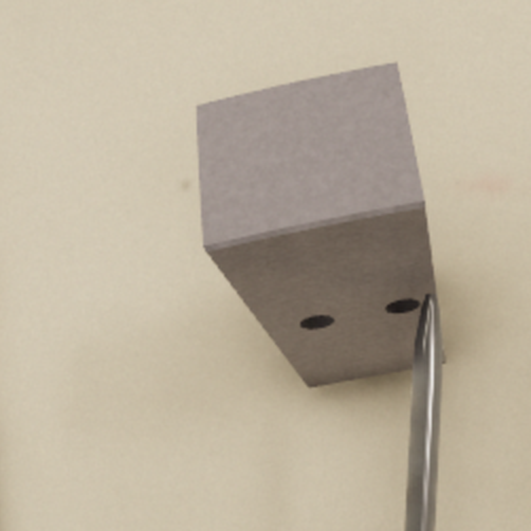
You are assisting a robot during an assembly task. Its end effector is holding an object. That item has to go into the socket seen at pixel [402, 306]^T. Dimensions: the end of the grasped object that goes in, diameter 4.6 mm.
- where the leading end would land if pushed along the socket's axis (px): (428, 280)
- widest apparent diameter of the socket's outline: 36 px
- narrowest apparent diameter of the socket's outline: 13 px
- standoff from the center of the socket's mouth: 2.5 mm
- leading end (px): (431, 294)
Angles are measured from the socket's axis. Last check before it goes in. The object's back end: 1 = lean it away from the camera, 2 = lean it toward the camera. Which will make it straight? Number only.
2
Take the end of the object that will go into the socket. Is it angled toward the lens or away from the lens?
Toward the lens
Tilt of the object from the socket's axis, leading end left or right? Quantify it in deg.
right, 12°
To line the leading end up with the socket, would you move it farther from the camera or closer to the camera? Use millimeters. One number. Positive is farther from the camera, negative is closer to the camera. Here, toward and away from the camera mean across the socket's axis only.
8.8
